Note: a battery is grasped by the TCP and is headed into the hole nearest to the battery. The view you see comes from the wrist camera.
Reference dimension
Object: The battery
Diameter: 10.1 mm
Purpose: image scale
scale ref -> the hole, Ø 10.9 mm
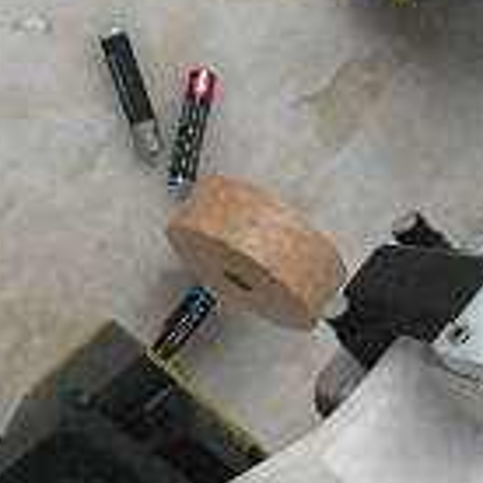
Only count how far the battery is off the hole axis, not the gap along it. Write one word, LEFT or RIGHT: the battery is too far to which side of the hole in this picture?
LEFT
